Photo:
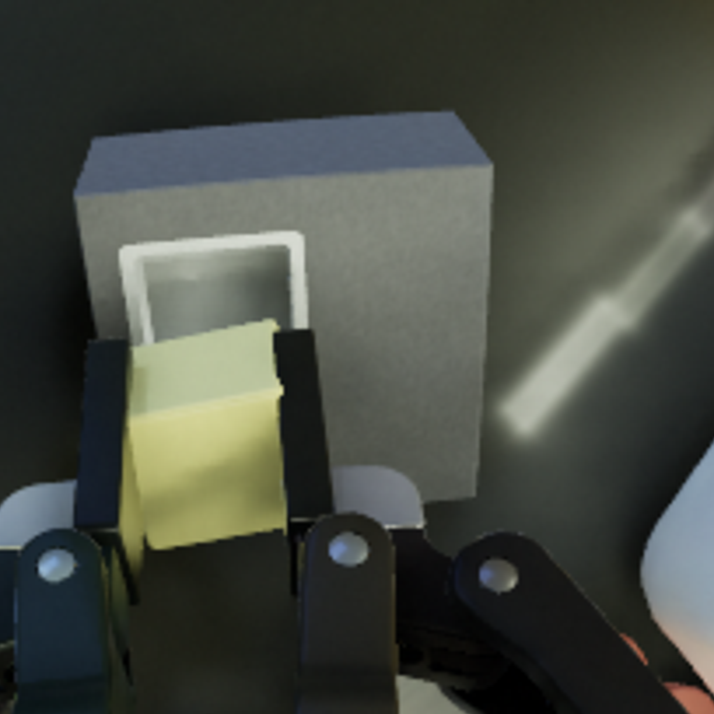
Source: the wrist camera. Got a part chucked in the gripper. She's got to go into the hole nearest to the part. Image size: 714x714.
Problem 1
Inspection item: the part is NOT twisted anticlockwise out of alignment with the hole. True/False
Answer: False
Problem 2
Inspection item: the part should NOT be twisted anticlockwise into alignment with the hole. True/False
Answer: True
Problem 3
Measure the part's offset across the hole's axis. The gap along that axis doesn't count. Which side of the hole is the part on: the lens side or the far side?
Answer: the far side
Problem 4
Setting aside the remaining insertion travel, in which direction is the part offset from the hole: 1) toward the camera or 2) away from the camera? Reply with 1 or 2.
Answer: 2
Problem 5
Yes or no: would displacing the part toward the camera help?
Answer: Yes
